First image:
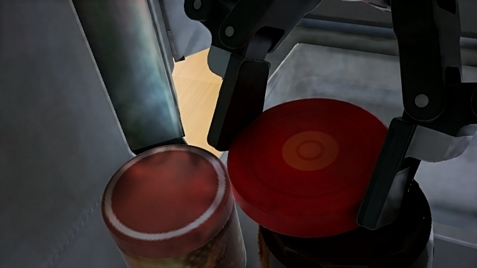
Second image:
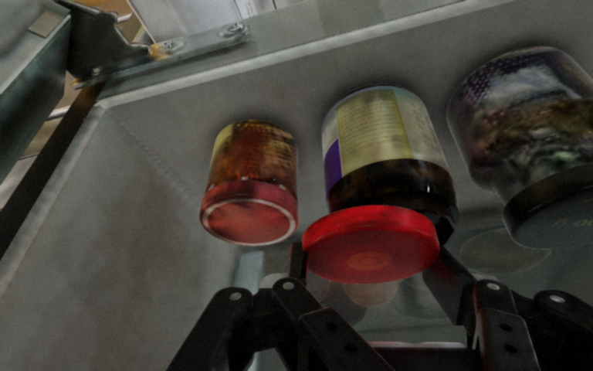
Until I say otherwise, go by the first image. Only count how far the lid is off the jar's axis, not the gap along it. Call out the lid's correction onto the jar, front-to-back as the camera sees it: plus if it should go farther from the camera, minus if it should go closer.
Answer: -13 mm
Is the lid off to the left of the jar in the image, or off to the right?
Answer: It's off to the left.
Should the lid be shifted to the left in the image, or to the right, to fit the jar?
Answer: It should be shifted to the right.
